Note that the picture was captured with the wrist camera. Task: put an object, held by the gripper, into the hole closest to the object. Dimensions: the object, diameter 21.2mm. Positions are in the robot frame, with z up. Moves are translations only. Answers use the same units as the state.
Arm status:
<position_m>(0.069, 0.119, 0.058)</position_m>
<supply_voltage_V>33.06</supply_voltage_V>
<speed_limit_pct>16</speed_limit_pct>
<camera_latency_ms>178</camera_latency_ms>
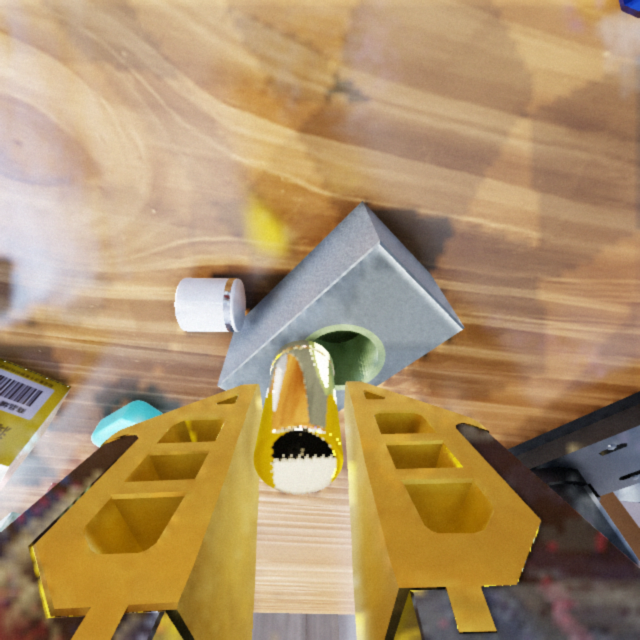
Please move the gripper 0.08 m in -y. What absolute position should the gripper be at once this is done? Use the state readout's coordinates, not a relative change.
(0.069, 0.039, 0.058)
